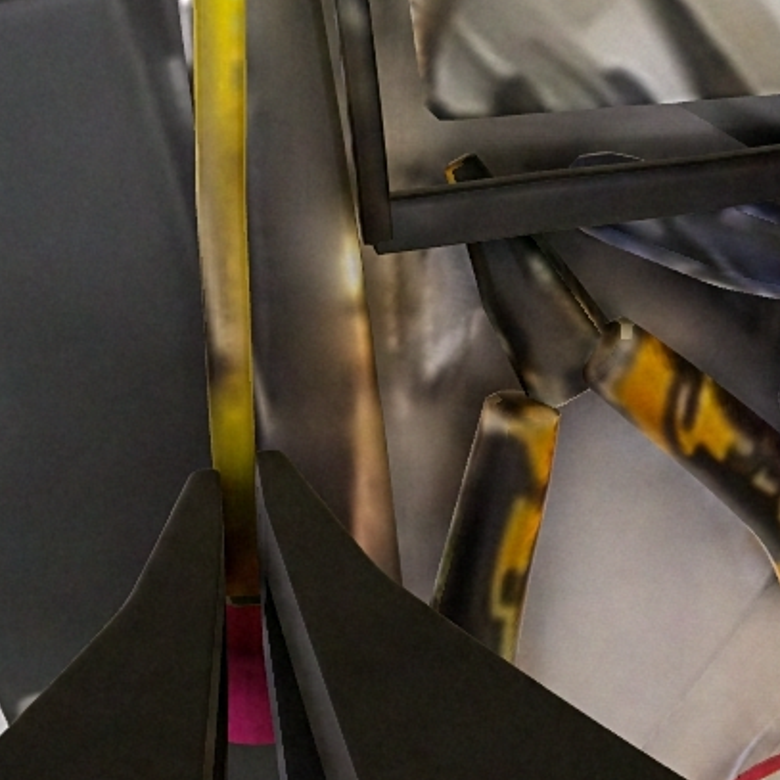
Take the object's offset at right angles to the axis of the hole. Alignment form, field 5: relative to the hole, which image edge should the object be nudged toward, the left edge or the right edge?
Right edge
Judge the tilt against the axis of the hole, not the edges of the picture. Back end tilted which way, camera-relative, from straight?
Toward the camera.
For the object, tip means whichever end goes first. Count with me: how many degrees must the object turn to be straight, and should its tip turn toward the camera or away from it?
5.7 degrees, toward the camera.
